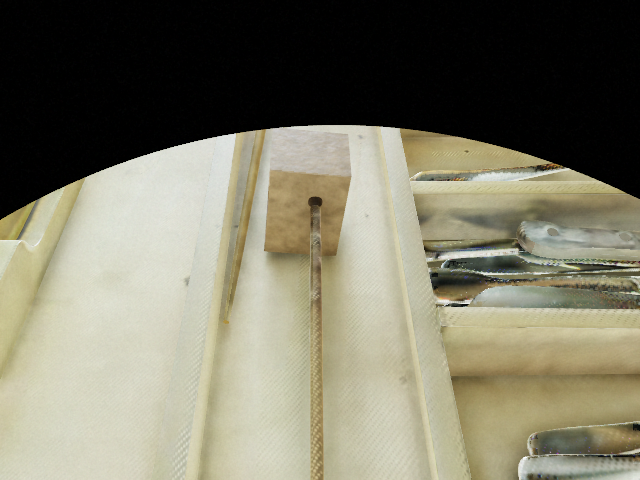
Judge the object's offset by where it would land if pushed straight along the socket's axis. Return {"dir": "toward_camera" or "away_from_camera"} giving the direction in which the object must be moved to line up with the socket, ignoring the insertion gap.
{"dir": "toward_camera"}
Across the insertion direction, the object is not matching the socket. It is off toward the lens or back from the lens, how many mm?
Back from the lens, 2.8 mm.
